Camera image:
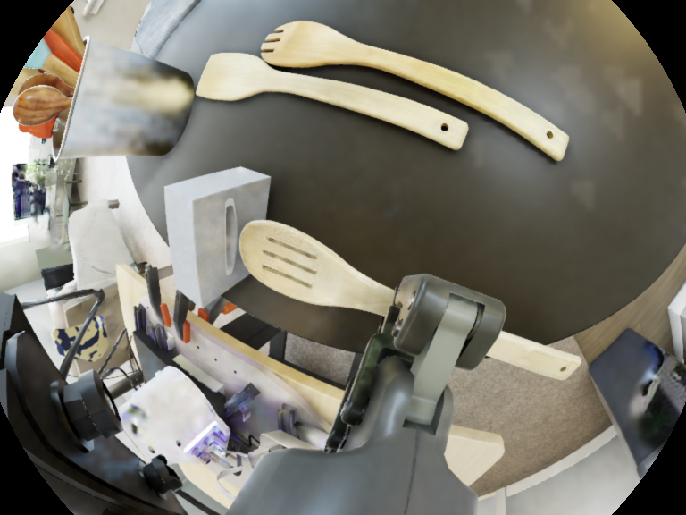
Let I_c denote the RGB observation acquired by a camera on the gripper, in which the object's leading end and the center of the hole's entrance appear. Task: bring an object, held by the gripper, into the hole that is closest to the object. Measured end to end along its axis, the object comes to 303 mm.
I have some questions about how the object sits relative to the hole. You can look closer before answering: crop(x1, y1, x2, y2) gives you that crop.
crop(180, 140, 400, 360)
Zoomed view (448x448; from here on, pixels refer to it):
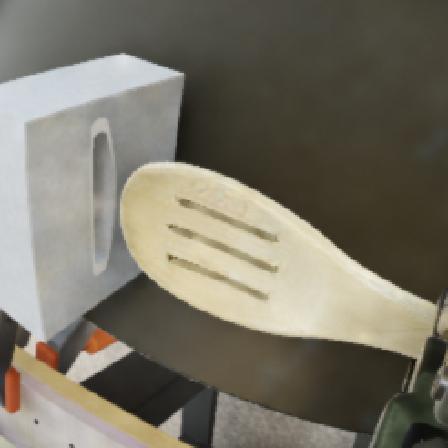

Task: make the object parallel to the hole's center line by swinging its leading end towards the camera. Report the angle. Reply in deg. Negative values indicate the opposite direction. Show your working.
Leading end at (121, 206)
50 mm back along its center line: (230, 254)
If it were straight, that would be at (225, 260)
The difference has a component of 2.6 px further from the camera
At about 1.08 px/mm, that's 2.6 / 1.08 = 2.4 mm
Its rear end leans asin(2.4 / 50) = 3° that way, so its leading end points nearer to the camera
Final answer: -3

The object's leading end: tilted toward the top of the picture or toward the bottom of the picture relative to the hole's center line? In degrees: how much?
3° down

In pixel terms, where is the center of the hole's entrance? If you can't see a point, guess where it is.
(103, 199)

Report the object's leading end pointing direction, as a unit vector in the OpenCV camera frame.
[-0.92, -0.36, 0.17]

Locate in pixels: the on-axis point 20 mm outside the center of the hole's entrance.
(141, 219)

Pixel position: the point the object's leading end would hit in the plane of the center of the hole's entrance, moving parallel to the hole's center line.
(110, 201)
